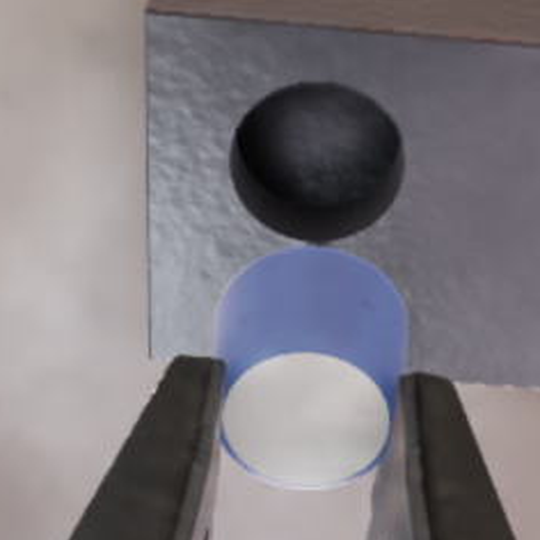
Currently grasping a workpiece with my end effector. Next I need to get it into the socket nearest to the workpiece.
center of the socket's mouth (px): [316, 165]
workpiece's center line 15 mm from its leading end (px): [305, 419]
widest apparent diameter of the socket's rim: 175 px
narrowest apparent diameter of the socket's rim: 159 px
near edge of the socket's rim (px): [320, 81]
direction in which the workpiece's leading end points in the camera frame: [0.04, -0.56, 0.83]
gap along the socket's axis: 27 mm
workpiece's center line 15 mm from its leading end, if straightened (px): [307, 425]
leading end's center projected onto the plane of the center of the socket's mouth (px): [315, 203]

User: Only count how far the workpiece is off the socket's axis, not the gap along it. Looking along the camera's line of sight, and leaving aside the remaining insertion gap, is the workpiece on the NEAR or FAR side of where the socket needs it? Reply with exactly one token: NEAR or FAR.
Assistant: FAR
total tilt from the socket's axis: 3 degrees
